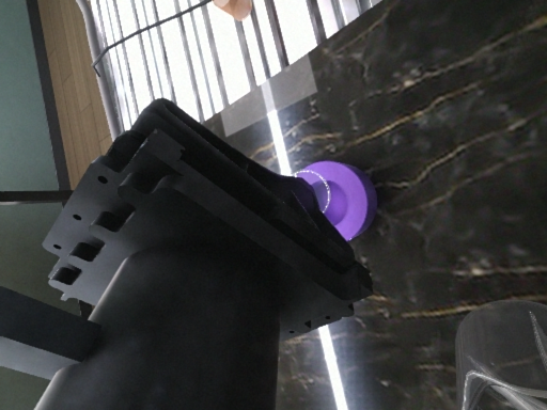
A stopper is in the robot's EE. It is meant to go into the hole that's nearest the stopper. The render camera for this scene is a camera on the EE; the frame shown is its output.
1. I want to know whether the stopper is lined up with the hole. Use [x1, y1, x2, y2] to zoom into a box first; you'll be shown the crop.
[250, 120, 380, 250]
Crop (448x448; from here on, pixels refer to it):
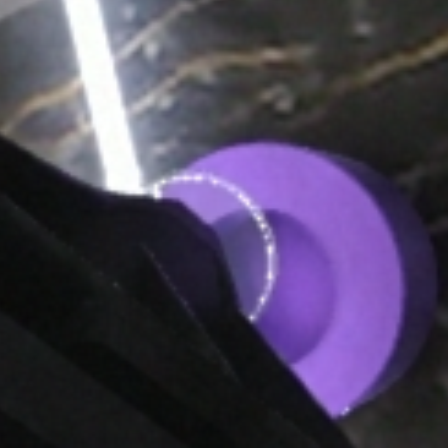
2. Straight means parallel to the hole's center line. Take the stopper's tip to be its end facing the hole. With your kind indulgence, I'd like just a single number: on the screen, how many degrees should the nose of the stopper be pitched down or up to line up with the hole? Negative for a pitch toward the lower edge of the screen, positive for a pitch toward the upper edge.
-8°
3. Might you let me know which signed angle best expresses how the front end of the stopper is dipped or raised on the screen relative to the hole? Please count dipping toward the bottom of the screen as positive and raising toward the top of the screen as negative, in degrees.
-8°
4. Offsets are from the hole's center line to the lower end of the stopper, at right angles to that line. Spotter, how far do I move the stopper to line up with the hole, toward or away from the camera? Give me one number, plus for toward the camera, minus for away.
+2 mm
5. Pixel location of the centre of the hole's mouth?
x=255, y=290
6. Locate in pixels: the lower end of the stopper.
x=194, y=258
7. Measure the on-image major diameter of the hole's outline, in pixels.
165 px
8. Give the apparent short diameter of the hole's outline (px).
154 px
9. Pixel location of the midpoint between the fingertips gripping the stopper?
x=147, y=251
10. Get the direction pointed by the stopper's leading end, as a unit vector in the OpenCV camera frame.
[0.51, -0.19, 0.84]
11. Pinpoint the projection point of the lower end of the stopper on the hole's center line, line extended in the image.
x=207, y=297
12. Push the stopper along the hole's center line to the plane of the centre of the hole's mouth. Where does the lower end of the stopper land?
x=242, y=255
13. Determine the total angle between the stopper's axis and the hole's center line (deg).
8°
